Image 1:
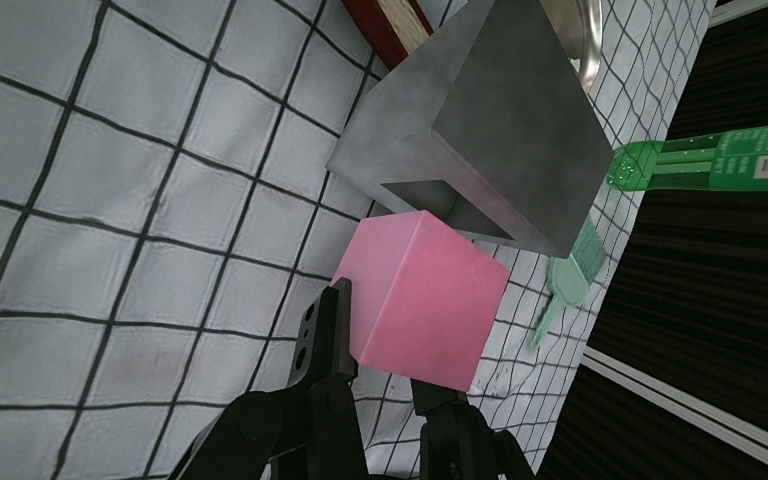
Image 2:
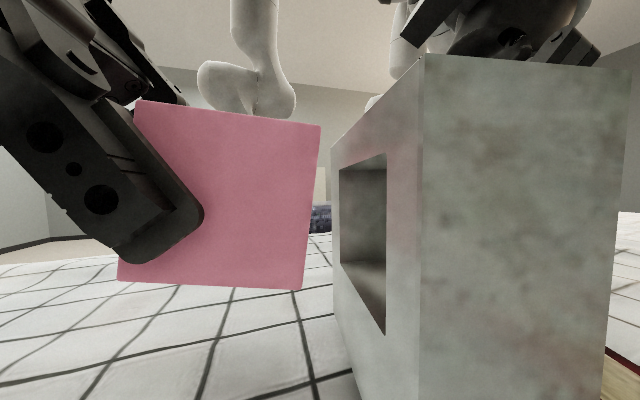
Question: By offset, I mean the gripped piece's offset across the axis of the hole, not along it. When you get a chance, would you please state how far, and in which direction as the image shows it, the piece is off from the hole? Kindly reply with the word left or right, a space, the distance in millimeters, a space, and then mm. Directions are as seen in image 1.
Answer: right 1 mm
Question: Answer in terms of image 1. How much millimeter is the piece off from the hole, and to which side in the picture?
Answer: 1 mm to the right
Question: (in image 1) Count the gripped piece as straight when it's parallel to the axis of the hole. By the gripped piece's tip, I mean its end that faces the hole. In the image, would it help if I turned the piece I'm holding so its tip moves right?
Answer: Yes
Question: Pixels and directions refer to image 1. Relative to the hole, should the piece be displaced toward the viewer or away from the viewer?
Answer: Away from the viewer
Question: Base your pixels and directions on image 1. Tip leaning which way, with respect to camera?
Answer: Away from the camera.
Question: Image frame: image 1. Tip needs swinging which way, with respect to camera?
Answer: Toward the camera.
